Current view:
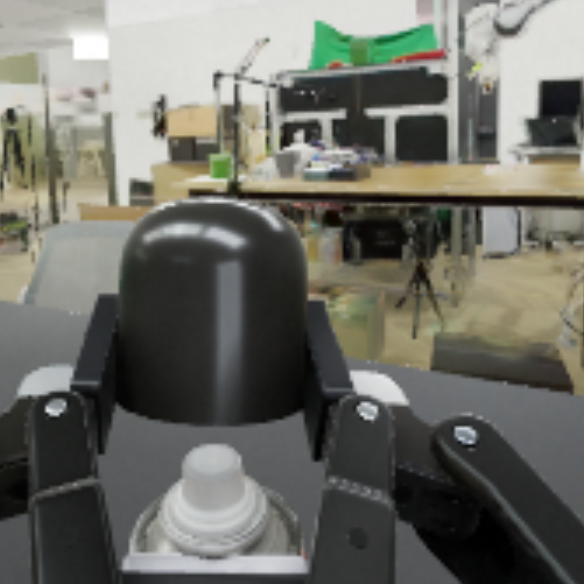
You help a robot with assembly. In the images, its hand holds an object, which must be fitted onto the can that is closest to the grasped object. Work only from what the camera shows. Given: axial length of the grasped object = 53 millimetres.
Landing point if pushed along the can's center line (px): (214, 469)
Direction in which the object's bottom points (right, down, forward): [-0.03, 0.99, -0.11]
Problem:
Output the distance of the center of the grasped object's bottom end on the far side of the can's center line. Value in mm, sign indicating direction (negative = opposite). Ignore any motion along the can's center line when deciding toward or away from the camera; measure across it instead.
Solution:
-4.7
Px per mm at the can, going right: 3.5
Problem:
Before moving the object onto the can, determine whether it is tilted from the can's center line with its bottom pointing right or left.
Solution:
Left
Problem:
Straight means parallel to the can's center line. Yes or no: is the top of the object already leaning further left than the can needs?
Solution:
no
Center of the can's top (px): (211, 459)
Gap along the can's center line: 22.4 mm
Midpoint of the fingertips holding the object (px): (211, 320)
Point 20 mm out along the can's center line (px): (208, 393)
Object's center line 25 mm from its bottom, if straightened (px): (205, 305)
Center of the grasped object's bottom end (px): (210, 393)
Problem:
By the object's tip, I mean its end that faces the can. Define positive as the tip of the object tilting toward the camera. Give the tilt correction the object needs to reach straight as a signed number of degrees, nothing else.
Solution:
-13
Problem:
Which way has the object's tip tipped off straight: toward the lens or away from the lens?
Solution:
Toward the lens, by 13°.
